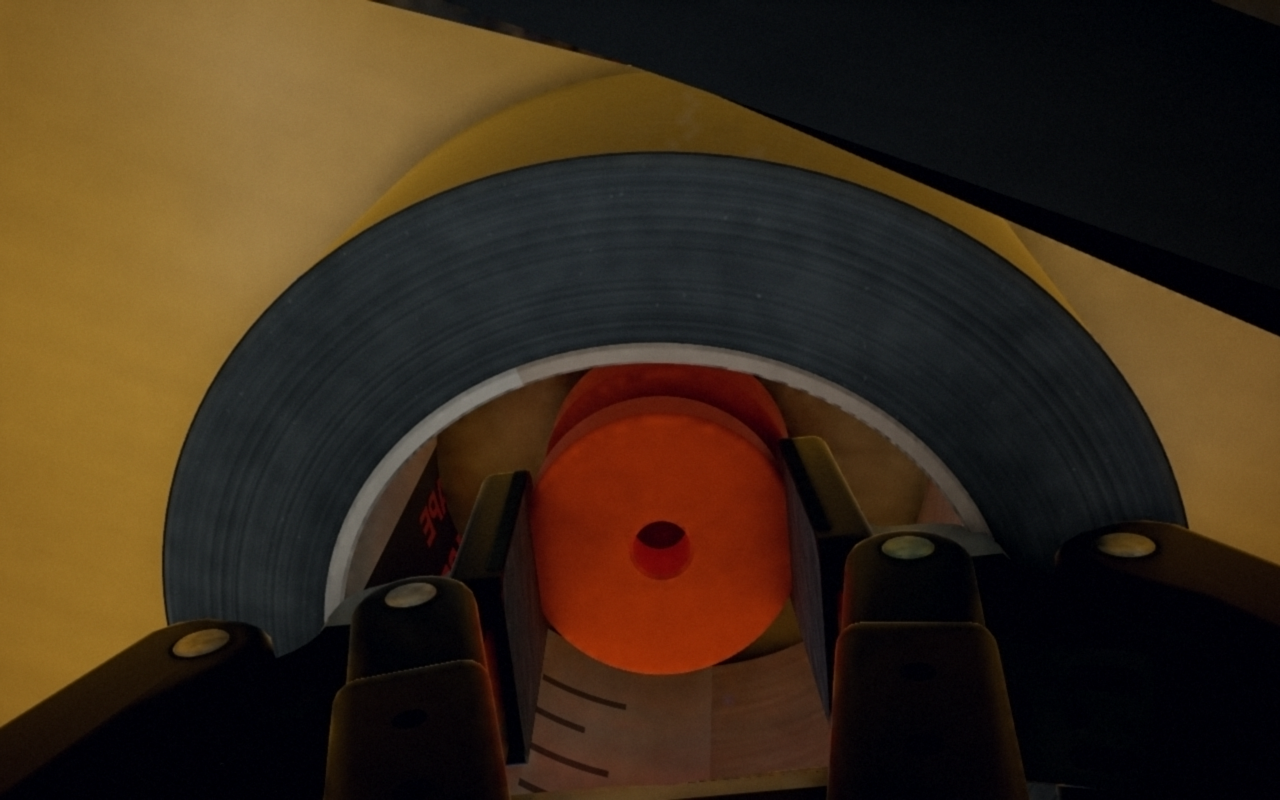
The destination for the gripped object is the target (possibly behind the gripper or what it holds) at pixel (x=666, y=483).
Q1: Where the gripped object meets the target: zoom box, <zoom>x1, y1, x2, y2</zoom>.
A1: <zoom>430, 190, 910, 670</zoom>
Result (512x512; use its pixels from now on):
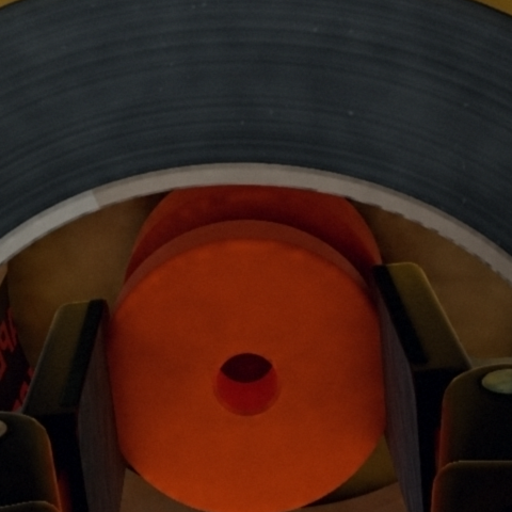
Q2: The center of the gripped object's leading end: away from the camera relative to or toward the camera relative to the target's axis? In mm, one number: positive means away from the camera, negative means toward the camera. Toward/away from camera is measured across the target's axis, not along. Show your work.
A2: Leading end at (245, 354), target at (252, 313)
Gap along the axis ≈ 10.5 mm
Pushed straight on, it lands at (249, 314)
Its miss has a component of 2.1 px away from the camera
Scale that way ≈ 6.47 px/mm
Offset = 2.1 / 6.47 = 0.3 mm
Answer: 0.3
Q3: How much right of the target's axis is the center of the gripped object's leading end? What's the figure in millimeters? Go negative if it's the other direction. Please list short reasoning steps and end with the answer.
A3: Leading end at (245, 354), target at (252, 313)
Gap along the axis ≈ 10.5 mm
Pushed straight on, it lands at (249, 314)
Its miss has a component of 2.8 px left
Scale that way ≈ 7.39 px/mm
Offset = 2.8 / 7.39 = 0.4 mm
Answer: -0.4
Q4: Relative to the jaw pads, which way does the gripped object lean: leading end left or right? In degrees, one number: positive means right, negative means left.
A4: 0
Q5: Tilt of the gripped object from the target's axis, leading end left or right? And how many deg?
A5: Left, 3 degrees
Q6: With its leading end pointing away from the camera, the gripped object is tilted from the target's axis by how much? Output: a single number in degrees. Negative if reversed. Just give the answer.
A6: 11
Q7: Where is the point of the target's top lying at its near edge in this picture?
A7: (265, 190)
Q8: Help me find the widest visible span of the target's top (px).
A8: 265 px
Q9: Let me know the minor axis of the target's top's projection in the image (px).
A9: 232 px
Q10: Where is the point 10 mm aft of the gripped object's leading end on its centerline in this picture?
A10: (247, 383)
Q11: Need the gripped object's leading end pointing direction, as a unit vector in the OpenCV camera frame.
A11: [-0.01, -0.25, 0.97]
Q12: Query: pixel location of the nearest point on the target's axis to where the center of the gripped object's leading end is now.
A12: (248, 352)
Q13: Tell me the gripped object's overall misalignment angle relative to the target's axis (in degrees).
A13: 11 degrees
